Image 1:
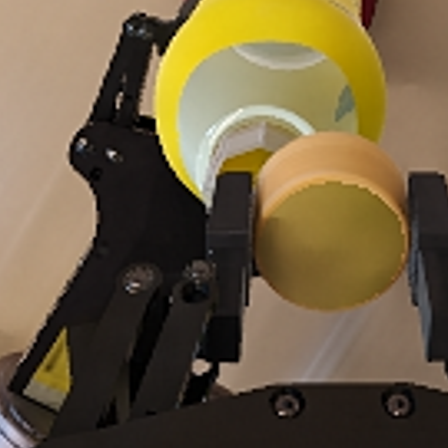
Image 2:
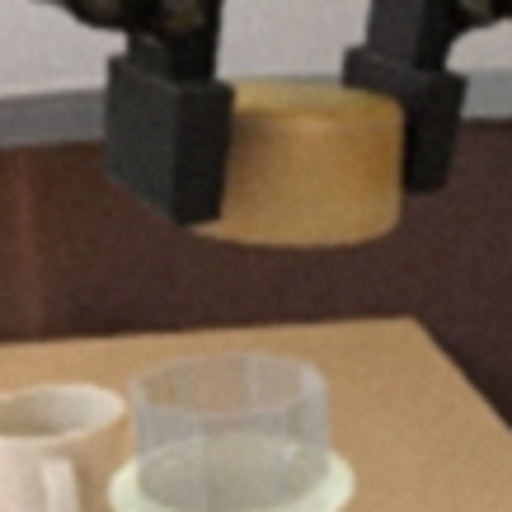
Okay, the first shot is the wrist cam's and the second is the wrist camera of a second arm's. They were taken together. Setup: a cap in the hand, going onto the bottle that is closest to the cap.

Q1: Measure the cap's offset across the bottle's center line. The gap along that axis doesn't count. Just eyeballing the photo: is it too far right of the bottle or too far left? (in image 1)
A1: It's too far right.
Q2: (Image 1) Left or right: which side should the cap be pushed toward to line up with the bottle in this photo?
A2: left
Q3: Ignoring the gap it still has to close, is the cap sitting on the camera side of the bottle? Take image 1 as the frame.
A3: Yes
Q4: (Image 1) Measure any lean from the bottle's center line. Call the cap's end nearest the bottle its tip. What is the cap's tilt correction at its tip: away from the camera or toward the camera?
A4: The tip needs 7° away from the camera.
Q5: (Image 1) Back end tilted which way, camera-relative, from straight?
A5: Away from the camera.
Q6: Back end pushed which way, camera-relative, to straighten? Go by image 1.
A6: Toward the camera.
